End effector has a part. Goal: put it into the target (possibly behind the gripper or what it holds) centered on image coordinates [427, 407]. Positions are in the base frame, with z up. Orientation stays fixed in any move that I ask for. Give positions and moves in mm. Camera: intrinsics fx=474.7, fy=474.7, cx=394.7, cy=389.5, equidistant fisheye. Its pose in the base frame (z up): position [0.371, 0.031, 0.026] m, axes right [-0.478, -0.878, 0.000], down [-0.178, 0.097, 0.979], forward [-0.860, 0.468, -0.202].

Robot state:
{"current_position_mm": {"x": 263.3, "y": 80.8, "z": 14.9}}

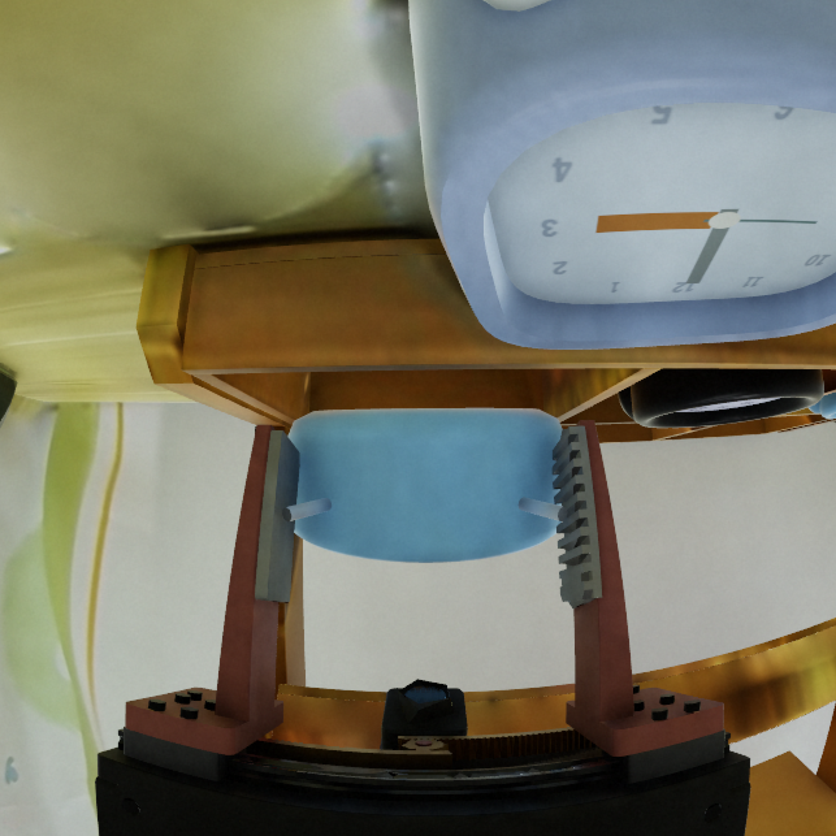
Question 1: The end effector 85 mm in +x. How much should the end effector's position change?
{"x": 85.0, "y": 0.0, "z": 0.0}
